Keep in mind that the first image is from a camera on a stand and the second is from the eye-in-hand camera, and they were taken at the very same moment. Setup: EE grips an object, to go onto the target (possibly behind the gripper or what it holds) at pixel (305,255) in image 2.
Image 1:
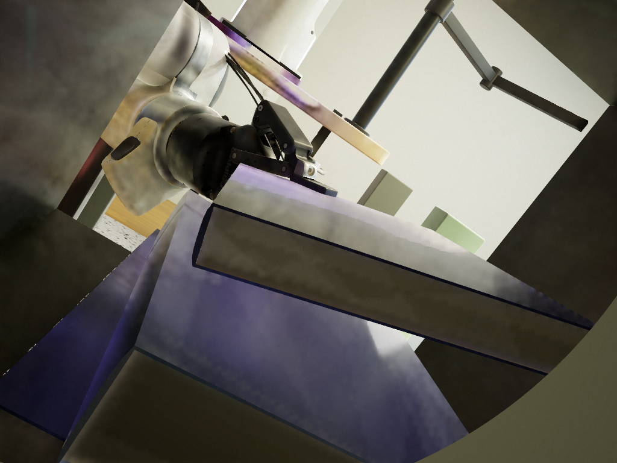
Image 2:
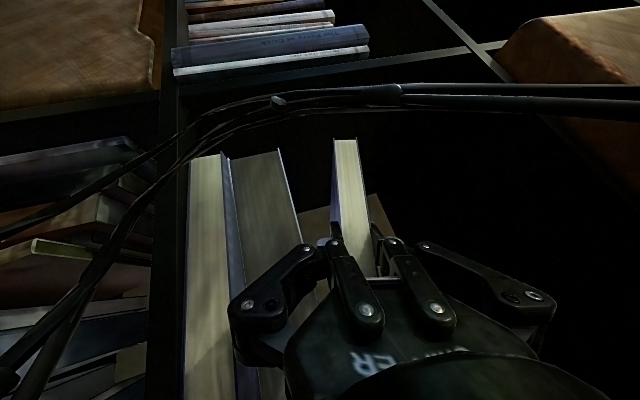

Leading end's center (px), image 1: [352, 258]
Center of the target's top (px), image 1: [319, 321]
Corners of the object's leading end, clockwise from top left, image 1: [230, 191], [419, 255], [595, 391], [190, 265]
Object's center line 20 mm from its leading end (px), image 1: [363, 227]
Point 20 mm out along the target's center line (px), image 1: [339, 294]
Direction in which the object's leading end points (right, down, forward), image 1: [-0.33, 0.93, 0.15]
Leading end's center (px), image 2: [334, 246]
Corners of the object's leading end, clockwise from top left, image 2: [333, 134], [348, 339], [334, 312], [329, 219]
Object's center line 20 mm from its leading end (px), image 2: [348, 245]
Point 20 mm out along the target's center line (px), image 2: [319, 251]
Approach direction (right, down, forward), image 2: [-0.96, 0.24, -0.15]
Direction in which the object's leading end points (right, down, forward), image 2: [-1.00, 0.03, 0.02]
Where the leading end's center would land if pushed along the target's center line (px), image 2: [305, 254]
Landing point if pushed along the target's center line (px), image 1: [314, 308]
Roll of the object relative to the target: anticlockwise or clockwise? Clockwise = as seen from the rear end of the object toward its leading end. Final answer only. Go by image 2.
Clockwise
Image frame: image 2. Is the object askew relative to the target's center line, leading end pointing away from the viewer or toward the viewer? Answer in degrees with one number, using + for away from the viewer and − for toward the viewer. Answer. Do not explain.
6.2
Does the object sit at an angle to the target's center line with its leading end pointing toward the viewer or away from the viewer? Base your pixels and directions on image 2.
Away
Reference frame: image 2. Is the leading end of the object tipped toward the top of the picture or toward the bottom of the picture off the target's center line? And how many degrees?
Up, 14.3°
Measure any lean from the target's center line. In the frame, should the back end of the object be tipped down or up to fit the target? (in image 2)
up
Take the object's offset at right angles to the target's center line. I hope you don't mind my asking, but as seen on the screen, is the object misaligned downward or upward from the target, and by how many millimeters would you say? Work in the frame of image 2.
Upward, 1 mm
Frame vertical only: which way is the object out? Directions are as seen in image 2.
Toward the top
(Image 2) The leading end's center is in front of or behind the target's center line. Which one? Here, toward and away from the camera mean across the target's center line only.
In front
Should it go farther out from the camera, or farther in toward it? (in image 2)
Farther out from the camera, 16 mm.
